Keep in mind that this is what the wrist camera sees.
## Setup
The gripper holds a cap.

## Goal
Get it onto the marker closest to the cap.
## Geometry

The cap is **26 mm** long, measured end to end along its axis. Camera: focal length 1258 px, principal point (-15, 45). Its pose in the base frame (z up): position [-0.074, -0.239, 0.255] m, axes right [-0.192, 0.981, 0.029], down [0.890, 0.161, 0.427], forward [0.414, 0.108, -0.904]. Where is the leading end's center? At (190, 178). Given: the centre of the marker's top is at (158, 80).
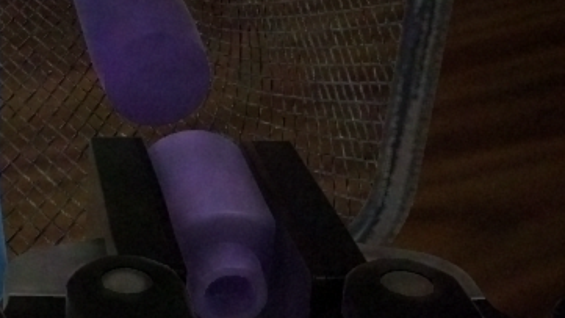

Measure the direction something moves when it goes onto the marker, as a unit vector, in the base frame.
[0.00, 0.00, -1.00]
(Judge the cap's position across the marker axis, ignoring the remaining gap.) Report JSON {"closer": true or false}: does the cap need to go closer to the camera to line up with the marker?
{"closer": true}
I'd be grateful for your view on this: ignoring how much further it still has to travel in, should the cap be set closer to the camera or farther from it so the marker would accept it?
closer
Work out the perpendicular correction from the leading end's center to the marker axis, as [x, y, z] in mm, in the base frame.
[-5.2, -2.9, 0.0]
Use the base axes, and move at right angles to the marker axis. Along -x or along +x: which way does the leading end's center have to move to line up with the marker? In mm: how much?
5 mm -x
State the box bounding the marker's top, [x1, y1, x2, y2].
[104, 31, 212, 127]
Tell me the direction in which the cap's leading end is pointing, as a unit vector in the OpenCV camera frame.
[-0.02, -0.44, 0.90]
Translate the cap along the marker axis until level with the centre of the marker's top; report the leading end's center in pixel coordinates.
(168, 114)
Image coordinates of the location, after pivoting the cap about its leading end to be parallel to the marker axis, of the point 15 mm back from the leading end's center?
(211, 241)
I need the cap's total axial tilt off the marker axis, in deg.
1
